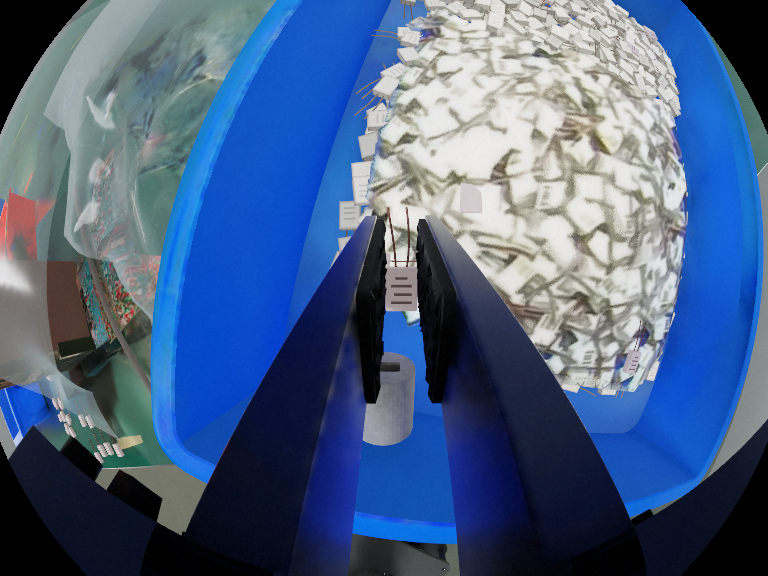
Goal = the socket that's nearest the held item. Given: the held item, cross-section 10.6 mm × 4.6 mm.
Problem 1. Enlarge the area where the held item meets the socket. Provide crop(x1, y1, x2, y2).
crop(310, 180, 530, 400)
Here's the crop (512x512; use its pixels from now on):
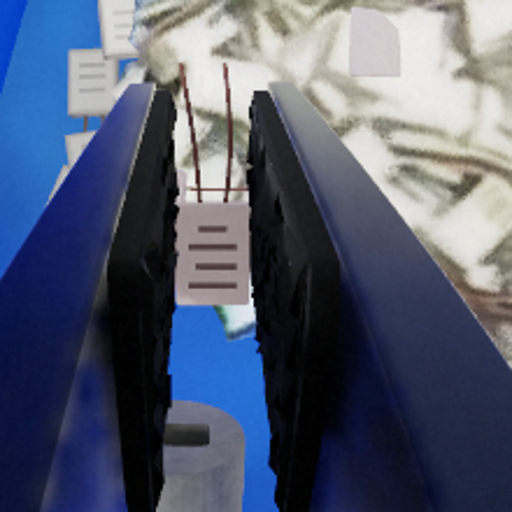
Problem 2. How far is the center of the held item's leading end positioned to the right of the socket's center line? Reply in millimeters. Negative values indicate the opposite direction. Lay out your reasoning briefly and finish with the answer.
Leading end at x=212, y=301, socket at x=168, y=434
Gap along the axis ≈ 21.0 mm
Pushed straight in, it lands at x=211, y=426
Its miss has a component of 43.5 px right
Scale that way ≈ 6.41 px/mm
Offset = 43.5 / 6.41 = 6.8 mm
Final answer: 6.8
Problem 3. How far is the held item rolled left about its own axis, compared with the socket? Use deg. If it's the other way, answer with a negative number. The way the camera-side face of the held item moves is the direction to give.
1
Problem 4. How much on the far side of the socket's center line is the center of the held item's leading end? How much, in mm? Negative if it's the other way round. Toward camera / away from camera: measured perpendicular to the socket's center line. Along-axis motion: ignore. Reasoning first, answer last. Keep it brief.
Leading end at x=212, y=301, socket at x=168, y=434
Gap along the axis ≈ 21.0 mm
Pushed straight in, it lands at x=211, y=426
Its miss has a component of 7.3 px to the far side
Scale that way ≈ 3.18 px/mm
Offset = 7.3 / 3.18 = 2.3 mm
Final answer: 2.3
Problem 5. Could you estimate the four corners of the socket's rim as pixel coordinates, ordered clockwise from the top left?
x=129, y=422, x=209, y=424, x=209, y=446, x=124, y=444
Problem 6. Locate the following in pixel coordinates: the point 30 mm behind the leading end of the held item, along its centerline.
x=211, y=93
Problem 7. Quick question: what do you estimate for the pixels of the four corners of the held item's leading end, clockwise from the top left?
x=177, y=296, x=248, y=297, x=249, y=306, x=175, y=306
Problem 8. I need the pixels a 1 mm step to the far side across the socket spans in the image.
3.2
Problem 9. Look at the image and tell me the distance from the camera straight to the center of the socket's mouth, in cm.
10.4 cm
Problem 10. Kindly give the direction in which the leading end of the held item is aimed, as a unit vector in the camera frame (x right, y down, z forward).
[0.02, 0.97, 0.23]
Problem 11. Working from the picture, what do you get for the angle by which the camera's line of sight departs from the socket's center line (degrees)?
60°
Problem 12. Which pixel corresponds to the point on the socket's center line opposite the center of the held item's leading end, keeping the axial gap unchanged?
x=165, y=307
